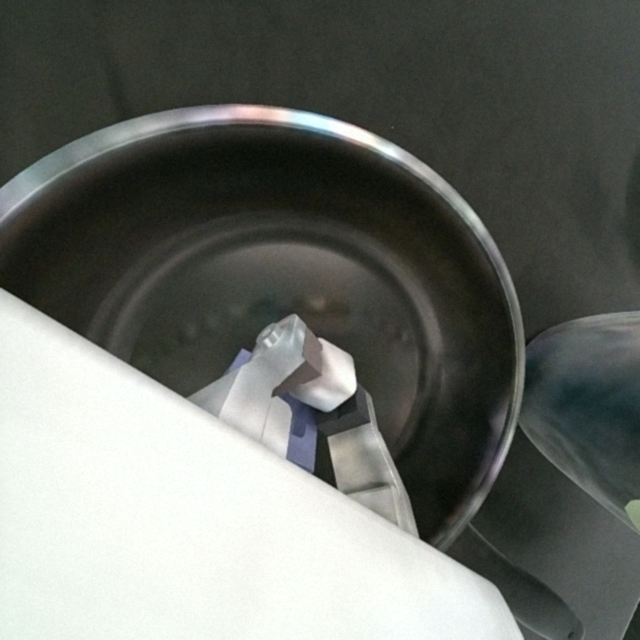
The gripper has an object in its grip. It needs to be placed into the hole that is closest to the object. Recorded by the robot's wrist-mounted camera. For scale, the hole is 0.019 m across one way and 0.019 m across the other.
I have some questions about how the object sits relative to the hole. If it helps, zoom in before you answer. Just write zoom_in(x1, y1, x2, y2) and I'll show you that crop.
zoom_in(250, 370, 370, 490)
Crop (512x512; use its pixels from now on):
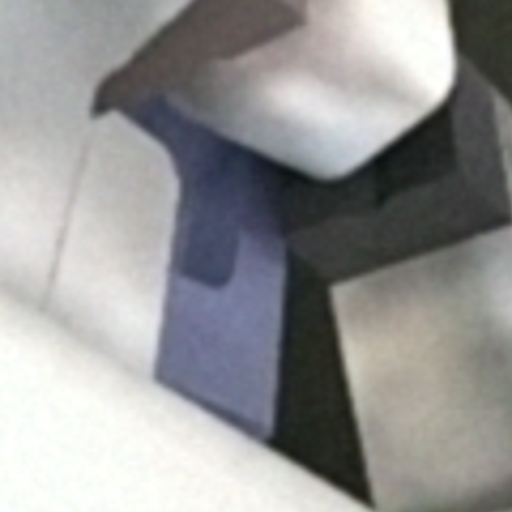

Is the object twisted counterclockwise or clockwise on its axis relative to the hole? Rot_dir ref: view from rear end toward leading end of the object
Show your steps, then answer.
Across its leading end, its midline runs from (166, 32) to (327, 110)
Matched to the hole, that would run from (167, 28) to (327, 114)
So it's rolled about 3° counterclockwise
So: Counterclockwise

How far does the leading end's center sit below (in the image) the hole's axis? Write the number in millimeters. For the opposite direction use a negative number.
-0.4

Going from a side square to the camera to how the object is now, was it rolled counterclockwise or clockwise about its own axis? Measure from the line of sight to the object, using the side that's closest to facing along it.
Counterclockwise

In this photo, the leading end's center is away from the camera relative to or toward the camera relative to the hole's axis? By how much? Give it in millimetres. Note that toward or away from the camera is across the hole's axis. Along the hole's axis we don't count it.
Away, 2.2 mm

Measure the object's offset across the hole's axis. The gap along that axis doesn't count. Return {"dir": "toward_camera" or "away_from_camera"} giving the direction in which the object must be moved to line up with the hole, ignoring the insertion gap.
{"dir": "toward_camera"}
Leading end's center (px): (249, 72)
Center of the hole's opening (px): (161, 161)
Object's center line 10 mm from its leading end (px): (314, 13)
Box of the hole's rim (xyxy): [44, 40, 253, 298]
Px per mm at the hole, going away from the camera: 8.4
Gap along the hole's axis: 13.4 mm
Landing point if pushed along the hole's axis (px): (172, 145)
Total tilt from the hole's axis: 2 degrees
